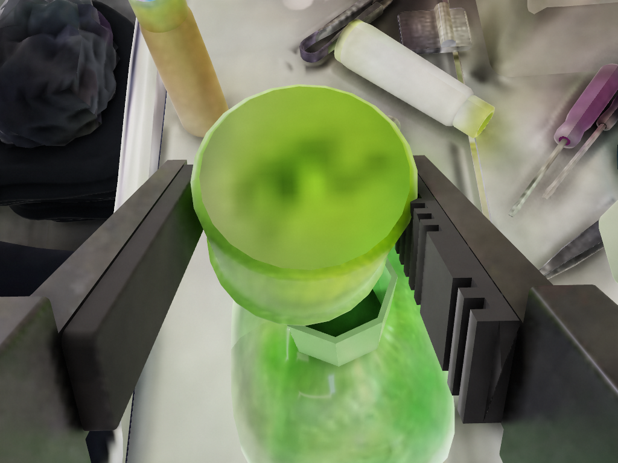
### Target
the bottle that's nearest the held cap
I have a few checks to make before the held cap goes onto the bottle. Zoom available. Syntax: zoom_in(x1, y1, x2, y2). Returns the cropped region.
zoom_in(150, 110, 440, 400)
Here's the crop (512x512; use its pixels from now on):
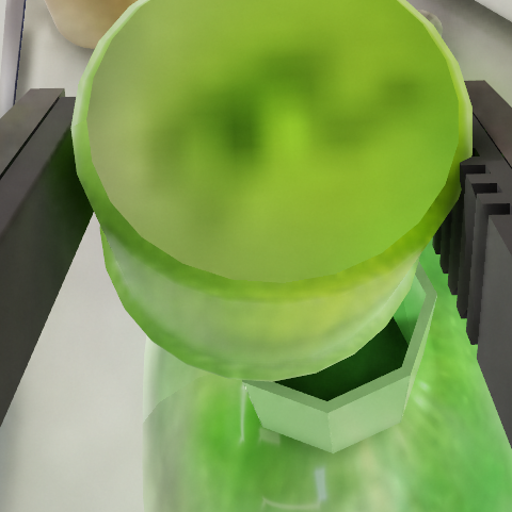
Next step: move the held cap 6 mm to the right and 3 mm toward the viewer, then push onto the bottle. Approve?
Not yet. Swing the held cap's rear end 3° to the left and 4° away from the viewer, pivoting on its leading end. Then make that move, and guide it straight on.
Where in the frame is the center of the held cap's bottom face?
x=261, y=226
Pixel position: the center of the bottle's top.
x=322, y=298
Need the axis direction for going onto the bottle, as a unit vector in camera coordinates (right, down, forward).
[0.07, 0.41, 0.91]
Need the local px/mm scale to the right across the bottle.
7.4
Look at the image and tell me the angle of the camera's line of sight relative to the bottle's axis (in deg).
19
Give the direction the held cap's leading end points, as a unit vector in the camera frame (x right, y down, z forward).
[0.00, 0.36, 0.93]
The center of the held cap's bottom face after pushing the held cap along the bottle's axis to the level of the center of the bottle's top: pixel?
x=274, y=284
